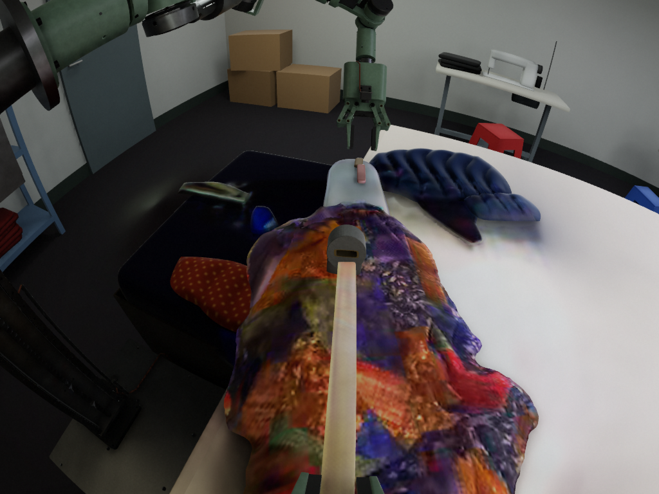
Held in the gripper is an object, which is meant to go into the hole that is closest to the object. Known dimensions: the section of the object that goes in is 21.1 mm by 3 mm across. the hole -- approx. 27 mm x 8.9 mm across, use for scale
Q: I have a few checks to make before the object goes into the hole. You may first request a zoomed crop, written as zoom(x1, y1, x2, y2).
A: zoom(290, 220, 390, 320)
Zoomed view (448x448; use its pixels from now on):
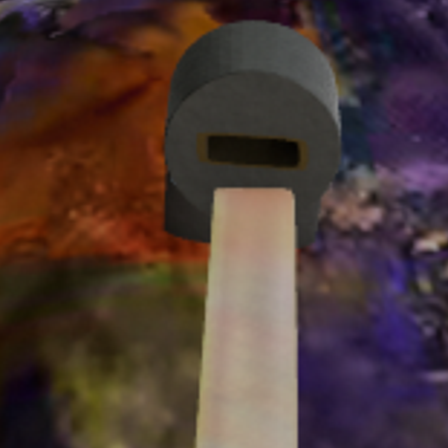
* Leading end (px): (254, 191)
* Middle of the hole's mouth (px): (252, 151)
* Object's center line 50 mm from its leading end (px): (251, 304)
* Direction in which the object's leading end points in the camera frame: [0.06, -0.49, 0.87]
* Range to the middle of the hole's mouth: 41.9 cm
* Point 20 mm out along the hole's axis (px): (251, 188)
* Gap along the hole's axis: 28.6 mm
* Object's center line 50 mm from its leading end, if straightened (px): (253, 302)
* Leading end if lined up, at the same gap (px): (251, 204)
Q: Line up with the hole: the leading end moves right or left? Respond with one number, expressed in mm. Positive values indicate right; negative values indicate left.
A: -0.8
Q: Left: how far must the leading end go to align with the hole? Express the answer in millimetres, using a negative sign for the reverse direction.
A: 0.8
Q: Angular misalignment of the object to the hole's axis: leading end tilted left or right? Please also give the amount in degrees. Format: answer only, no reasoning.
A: Right, 0.6°
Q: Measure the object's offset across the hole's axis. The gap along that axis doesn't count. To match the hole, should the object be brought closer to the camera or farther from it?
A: Farther
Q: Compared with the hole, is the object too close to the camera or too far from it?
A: Too close
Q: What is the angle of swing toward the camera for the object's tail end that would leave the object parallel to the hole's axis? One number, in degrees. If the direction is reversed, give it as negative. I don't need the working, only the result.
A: 0.8
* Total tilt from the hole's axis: 1.0°
